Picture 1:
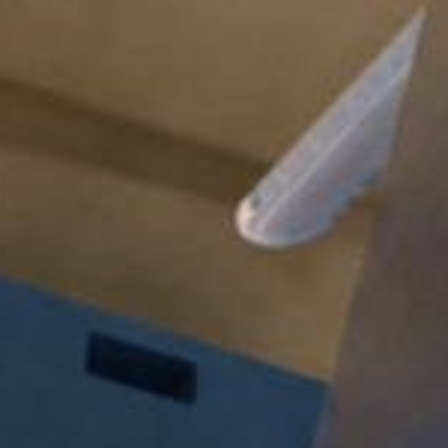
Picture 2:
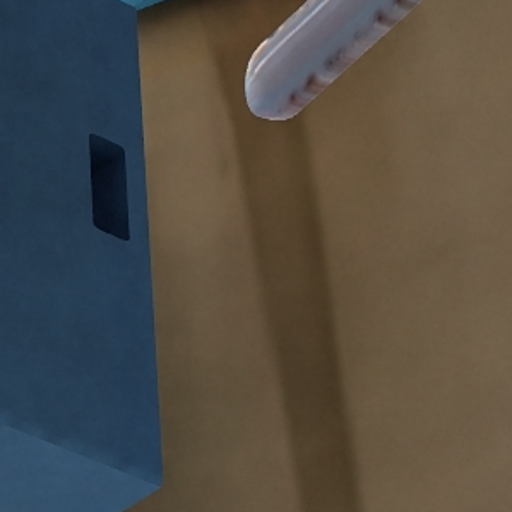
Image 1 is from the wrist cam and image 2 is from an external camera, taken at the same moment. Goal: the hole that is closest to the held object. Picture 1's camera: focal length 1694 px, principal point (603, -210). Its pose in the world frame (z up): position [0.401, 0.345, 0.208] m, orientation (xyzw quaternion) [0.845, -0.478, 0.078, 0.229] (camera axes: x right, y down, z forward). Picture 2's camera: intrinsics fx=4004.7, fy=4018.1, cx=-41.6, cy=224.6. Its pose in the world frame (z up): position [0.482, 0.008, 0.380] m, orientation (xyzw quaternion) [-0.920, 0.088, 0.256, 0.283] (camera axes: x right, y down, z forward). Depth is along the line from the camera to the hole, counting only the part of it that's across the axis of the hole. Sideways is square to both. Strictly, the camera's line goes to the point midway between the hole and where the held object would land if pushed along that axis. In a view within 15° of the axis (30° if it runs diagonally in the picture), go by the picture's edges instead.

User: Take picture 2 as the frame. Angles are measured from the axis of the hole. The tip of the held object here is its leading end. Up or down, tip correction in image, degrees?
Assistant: Up 6°
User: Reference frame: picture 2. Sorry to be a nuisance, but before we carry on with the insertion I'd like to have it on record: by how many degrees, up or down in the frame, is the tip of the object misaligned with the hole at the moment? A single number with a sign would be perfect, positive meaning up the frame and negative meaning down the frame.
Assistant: -6°
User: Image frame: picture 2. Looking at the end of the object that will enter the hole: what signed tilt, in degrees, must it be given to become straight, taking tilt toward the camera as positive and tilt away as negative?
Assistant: 2°
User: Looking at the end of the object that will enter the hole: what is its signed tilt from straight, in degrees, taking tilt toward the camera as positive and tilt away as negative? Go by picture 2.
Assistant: -2°
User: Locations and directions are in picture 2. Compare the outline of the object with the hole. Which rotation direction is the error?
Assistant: Counterclockwise
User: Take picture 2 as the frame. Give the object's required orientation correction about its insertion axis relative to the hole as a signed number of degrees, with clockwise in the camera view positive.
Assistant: 8°
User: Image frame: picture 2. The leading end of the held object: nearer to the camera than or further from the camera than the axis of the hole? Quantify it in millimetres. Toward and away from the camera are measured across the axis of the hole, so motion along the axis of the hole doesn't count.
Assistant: Further, 0.6 mm
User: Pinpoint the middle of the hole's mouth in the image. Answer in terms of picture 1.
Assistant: (142, 368)
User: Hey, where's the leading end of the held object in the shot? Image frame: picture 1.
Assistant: (261, 238)
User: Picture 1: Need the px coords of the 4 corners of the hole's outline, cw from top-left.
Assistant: (89, 329), (197, 364), (195, 406), (84, 373)
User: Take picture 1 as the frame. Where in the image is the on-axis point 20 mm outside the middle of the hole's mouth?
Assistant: (241, 263)
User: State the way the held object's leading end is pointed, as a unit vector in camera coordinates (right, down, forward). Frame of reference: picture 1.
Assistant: [-0.60, 0.64, 0.48]
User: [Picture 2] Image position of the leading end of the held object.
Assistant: (251, 100)
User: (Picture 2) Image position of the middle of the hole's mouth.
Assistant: (109, 186)
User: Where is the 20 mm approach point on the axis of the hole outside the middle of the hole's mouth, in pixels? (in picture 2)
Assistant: (224, 104)
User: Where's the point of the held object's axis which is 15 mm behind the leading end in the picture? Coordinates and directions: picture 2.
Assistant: (332, 25)
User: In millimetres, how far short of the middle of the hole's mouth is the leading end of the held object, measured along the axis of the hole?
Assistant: 22.9 mm
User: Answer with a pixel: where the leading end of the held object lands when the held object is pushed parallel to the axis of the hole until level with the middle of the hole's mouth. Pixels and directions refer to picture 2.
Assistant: (119, 195)
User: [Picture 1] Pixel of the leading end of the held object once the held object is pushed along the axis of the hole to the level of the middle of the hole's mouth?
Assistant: (148, 358)
